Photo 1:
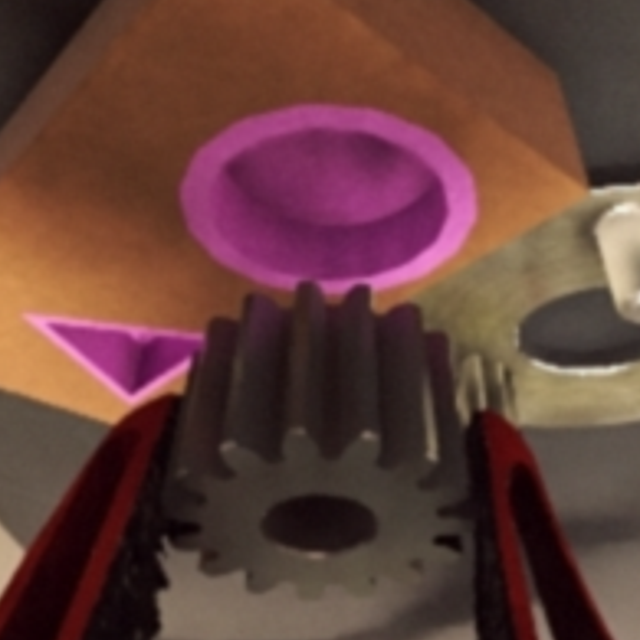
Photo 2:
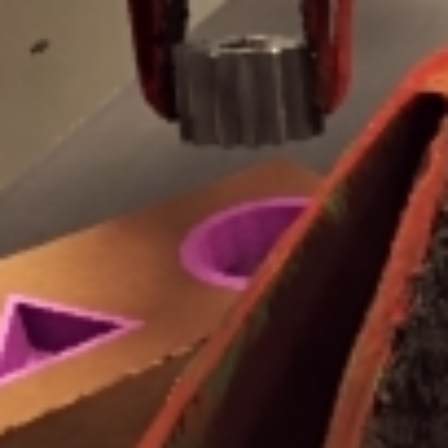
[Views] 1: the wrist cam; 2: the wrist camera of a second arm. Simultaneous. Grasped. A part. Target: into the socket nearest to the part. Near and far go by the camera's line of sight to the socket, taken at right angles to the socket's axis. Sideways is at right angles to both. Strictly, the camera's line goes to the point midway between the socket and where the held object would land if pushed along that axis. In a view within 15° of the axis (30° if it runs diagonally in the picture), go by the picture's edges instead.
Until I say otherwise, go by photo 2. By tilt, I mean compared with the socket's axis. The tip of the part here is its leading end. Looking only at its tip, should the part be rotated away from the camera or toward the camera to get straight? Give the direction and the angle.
Away from the camera, 10°
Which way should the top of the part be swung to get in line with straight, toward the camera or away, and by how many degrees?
Toward the camera, 10°
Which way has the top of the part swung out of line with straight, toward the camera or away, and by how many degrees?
Away from the camera, 10°
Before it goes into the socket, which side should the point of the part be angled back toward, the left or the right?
It should be angled back toward the right.
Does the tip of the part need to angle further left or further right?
Further right
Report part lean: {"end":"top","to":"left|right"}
{"end":"top","to":"right"}
